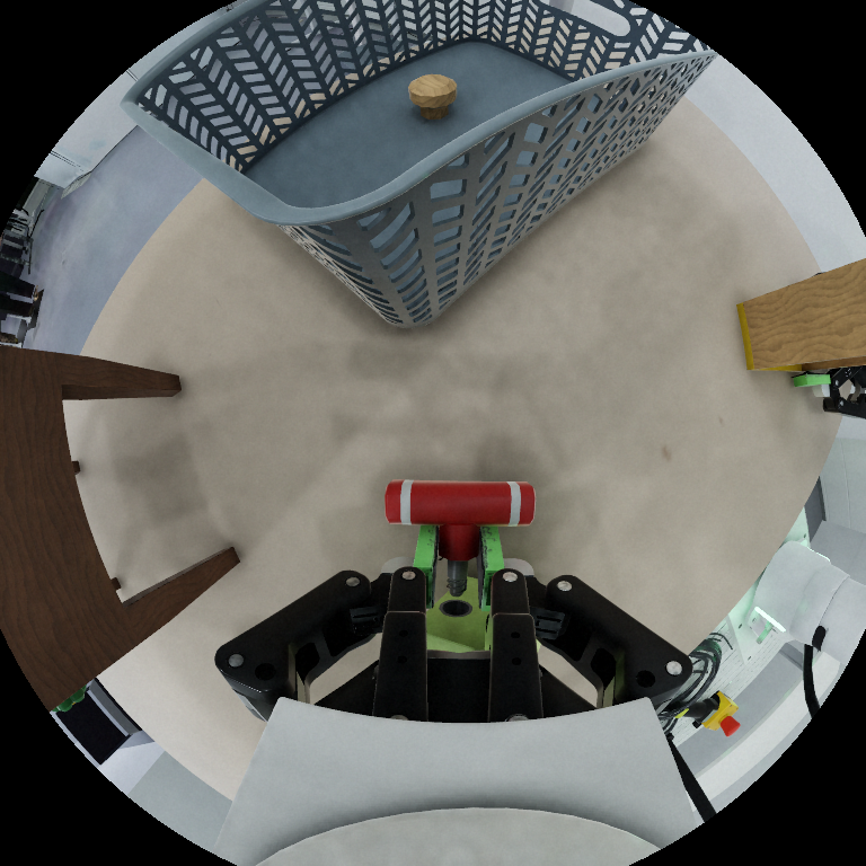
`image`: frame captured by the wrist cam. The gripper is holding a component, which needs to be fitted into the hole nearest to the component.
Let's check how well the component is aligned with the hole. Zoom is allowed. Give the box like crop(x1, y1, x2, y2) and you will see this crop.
crop(390, 520, 510, 640)
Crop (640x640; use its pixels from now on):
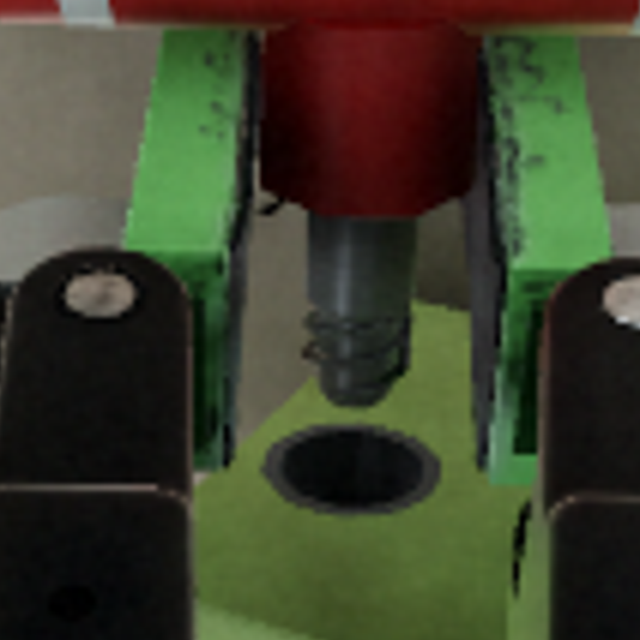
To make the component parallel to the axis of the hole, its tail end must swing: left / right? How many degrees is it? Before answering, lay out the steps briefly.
Leading end at [355, 397]
30 mm back along its center line: [368, 101]
If it were straight, that would be at [371, 100]
The difference has a component of 3.6 px left
At about 11.82 px/mm, that's 3.6 / 11.82 = 0.3 mm
Its tail end leans asin(0.3 / 30) = 1° that way, so its leading end points right
Answer: Right, 1°
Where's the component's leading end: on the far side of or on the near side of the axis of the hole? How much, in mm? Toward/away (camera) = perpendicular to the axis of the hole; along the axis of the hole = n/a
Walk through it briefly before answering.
Leading end at [355, 397], hole at [352, 467]
Gap along the axis ≈ 9.2 mm
Pushed straight in, it lands at [349, 477]
Its miss has a component of 10.1 px to the near side
Scale that way ≈ 5.68 px/mm
Offset = 10.1 / 5.68 = 1.8 mm
Answer: Near side, 1.8 mm
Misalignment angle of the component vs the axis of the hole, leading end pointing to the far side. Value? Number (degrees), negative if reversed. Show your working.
If it were straight, the component would be seen about 59° from end-on
It's seen about 58° from end-on
Its tail end leans 59 - 58 = 1° to the near side, so its leading end points to the far side
Answer: +1
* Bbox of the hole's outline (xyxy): [279, 431, 424, 506]
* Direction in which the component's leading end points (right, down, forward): [-0.01, 1.00, 0.06]
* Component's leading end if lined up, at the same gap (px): [357, 387]
